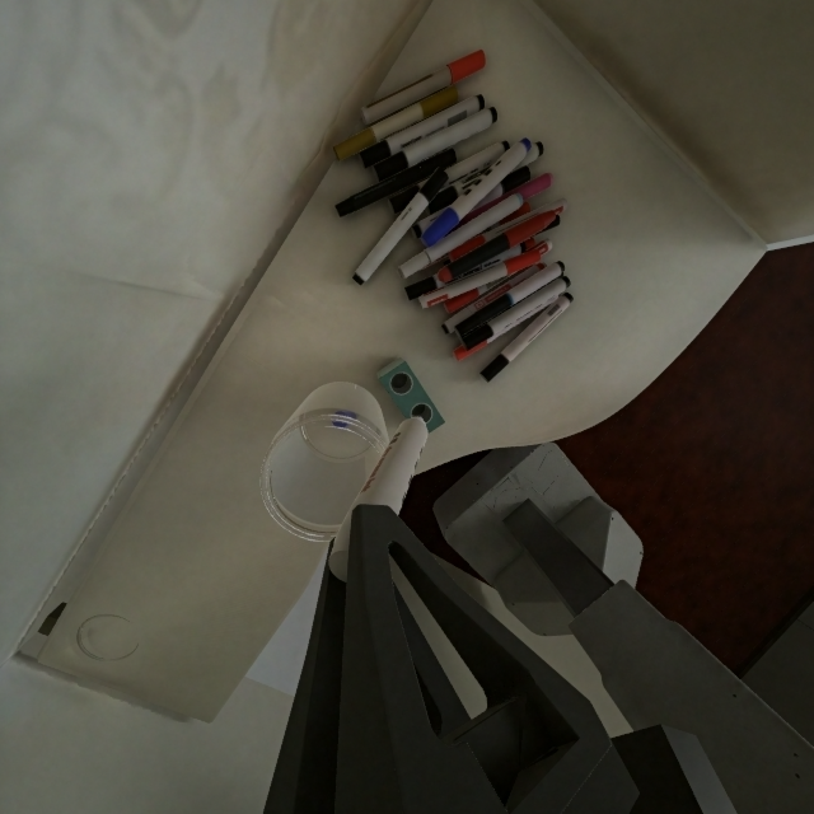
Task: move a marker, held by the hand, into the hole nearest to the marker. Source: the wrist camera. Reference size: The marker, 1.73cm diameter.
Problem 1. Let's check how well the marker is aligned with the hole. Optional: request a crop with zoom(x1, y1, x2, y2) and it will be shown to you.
zoom(370, 350, 500, 480)
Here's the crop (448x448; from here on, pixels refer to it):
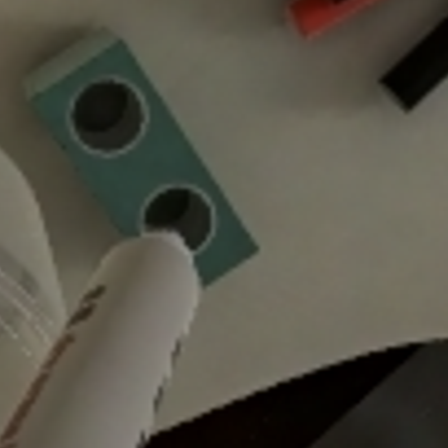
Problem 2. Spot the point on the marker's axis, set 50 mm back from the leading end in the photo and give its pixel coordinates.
[113, 356]
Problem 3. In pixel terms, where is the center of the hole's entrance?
[107, 116]
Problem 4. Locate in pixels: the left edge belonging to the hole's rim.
[71, 117]
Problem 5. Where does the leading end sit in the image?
[173, 233]
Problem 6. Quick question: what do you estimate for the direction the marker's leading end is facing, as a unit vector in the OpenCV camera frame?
[0.21, -0.33, 0.92]
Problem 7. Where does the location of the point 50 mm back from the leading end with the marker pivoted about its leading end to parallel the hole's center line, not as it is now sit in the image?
[231, 317]
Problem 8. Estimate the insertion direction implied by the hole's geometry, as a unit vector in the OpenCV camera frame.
[-0.13, -0.21, 0.97]
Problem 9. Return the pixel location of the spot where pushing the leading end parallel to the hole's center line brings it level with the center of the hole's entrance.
[95, 119]
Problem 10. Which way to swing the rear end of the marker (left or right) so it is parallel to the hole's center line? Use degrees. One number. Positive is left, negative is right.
-19
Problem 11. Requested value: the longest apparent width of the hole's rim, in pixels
72 px
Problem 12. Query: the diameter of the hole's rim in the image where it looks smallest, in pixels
71 px
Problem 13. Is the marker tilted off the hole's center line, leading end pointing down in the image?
No
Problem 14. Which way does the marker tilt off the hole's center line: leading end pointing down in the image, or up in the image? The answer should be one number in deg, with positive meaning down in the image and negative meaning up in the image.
-7
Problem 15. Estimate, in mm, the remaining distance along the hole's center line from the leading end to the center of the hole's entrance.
Can't tell exactly when looking along the axis: about 124 to 161 mm. A look from the side would help.
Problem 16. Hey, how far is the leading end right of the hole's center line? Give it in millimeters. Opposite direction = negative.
-3.9
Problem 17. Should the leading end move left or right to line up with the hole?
Right
